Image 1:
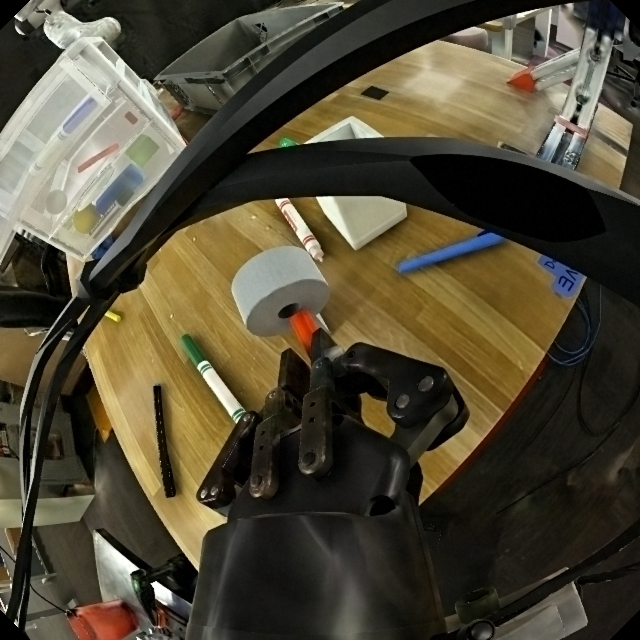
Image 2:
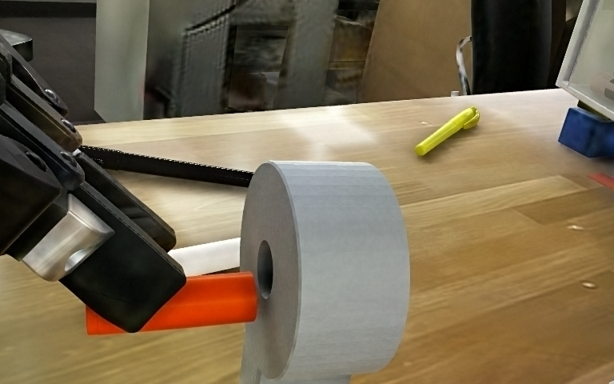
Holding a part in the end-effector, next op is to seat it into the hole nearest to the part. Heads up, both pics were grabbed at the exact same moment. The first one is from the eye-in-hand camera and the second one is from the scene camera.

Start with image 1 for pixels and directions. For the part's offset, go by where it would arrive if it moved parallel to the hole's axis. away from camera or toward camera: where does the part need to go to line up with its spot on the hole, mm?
toward camera, 6.6 mm
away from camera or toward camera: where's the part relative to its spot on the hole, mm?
away from camera, 6.6 mm
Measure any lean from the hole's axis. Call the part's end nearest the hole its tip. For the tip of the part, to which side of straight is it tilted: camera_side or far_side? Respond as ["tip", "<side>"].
["tip", "camera_side"]
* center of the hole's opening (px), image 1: (289, 311)
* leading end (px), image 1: (299, 316)
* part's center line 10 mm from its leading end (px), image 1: (305, 328)
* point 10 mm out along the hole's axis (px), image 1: (295, 322)
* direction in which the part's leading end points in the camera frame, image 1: [-0.45, -0.83, 0.34]
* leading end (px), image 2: (252, 296)
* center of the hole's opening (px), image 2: (264, 269)
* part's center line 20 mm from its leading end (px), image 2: (182, 302)
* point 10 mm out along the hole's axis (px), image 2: (231, 270)
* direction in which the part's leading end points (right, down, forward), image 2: [0.96, -0.04, 0.28]
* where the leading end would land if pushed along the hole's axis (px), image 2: (263, 295)
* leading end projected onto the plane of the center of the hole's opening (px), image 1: (297, 312)
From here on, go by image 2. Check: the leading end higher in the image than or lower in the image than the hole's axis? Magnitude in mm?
7.7 mm lower
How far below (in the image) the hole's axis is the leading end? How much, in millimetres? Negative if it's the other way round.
7.7
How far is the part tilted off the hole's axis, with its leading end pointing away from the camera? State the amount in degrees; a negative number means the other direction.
-3
